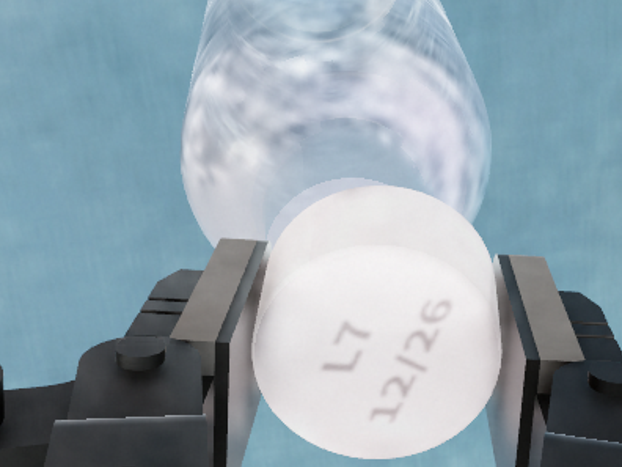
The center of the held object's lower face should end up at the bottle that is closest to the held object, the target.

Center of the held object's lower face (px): (380,289)
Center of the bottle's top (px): (349,254)
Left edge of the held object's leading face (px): (266,301)
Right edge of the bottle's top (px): (433,240)
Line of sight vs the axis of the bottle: 28.8°
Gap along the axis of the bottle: 17.0 mm
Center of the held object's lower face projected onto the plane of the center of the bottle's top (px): (370,233)

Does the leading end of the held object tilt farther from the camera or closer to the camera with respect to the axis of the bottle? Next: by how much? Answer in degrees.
Farther, 1.0°

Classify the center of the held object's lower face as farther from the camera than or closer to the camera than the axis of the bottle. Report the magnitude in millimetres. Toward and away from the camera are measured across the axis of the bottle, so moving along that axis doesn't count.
Closer, 3.1 mm

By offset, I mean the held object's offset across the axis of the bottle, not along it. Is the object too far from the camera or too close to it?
Too close to the camera, by 3.1 mm.
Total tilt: 6.2°
